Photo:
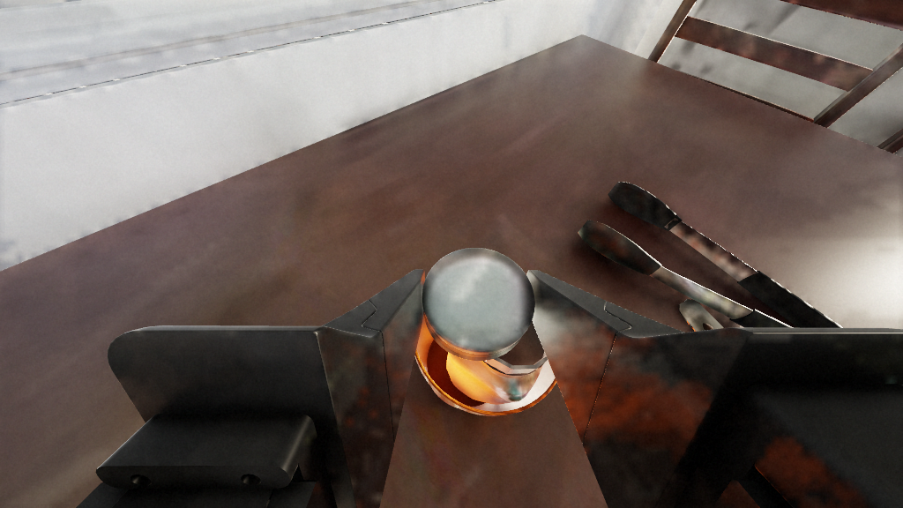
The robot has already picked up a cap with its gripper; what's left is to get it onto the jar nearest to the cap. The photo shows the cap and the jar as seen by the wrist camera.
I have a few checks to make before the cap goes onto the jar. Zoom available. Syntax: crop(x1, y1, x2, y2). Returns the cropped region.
crop(350, 170, 680, 500)
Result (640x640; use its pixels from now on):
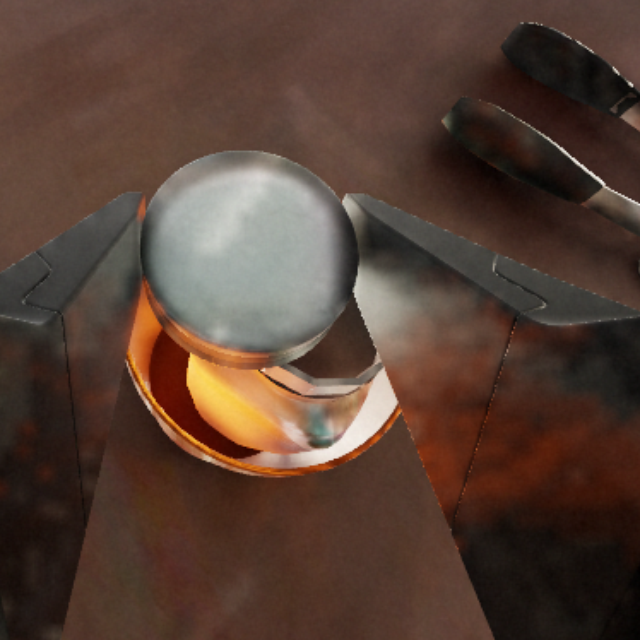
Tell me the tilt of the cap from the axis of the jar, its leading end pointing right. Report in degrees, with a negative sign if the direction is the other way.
4
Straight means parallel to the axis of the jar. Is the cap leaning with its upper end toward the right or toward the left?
Its upper end is leaning toward the left.
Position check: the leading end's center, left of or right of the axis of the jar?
left
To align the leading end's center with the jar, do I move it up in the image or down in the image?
down
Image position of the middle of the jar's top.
(322, 298)
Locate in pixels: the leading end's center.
(243, 264)
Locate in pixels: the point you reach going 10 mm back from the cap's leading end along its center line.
(248, 244)
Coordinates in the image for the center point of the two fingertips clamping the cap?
(232, 217)
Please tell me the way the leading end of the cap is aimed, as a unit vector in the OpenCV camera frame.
[-0.02, 0.55, 0.84]
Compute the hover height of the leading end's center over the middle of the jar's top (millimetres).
4.2 mm
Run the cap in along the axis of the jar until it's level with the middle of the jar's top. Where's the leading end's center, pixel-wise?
(239, 272)
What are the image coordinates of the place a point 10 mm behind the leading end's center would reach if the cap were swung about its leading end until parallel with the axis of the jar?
(251, 244)
